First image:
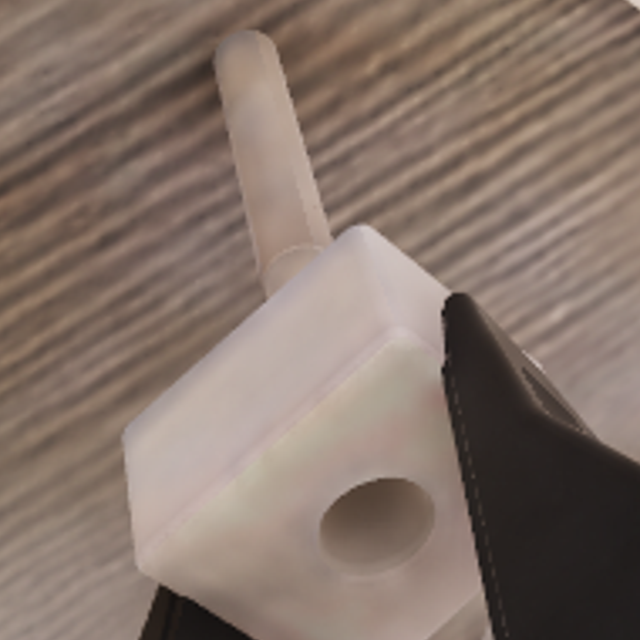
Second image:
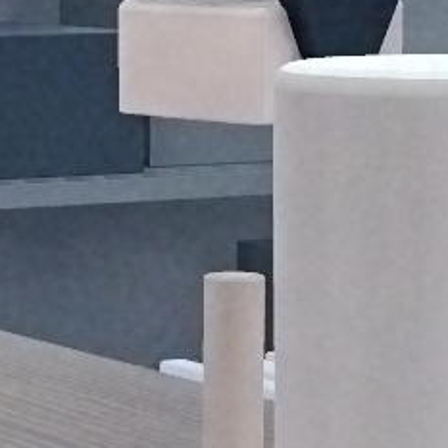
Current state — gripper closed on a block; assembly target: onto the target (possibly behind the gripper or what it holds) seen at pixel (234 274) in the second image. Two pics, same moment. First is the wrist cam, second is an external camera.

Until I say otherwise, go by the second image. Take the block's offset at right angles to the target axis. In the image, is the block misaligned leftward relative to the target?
No
